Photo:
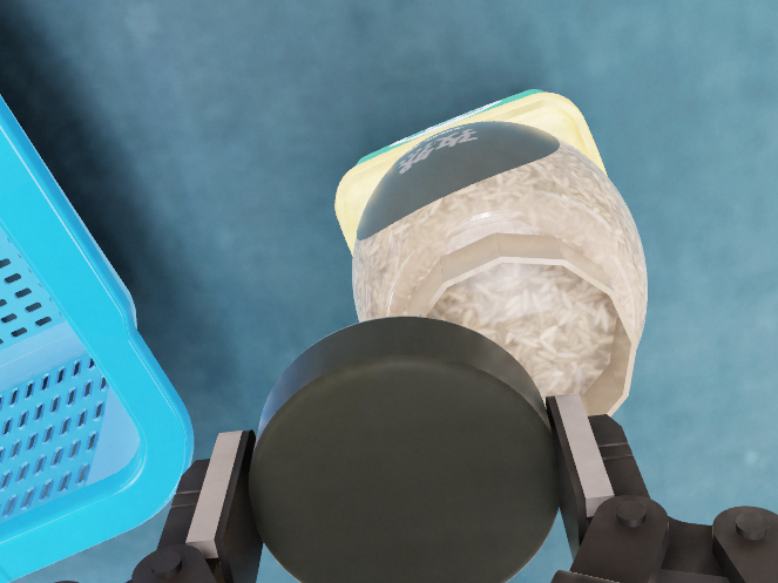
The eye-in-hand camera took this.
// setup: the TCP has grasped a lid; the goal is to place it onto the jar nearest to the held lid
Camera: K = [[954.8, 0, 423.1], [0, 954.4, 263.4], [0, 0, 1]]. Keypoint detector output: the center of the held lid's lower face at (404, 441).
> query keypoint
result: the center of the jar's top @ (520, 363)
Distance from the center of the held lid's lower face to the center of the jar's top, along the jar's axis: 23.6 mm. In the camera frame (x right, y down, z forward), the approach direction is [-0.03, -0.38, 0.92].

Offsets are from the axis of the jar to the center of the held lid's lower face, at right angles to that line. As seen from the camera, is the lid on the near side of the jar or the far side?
far
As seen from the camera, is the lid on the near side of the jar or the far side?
far
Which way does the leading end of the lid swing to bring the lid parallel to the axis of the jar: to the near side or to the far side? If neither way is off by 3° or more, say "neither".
neither
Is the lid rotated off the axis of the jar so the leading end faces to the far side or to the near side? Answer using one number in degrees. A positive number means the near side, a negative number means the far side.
1
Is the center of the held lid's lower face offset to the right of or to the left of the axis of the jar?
left
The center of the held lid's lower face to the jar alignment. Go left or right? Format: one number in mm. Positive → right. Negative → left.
28.8
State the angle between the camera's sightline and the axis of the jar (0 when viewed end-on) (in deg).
29
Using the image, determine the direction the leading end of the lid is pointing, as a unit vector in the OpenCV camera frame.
[-0.03, -0.40, 0.91]
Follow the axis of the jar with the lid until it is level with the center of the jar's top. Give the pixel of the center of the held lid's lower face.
(403, 387)
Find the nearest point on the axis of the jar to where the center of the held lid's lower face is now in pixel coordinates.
(534, 415)
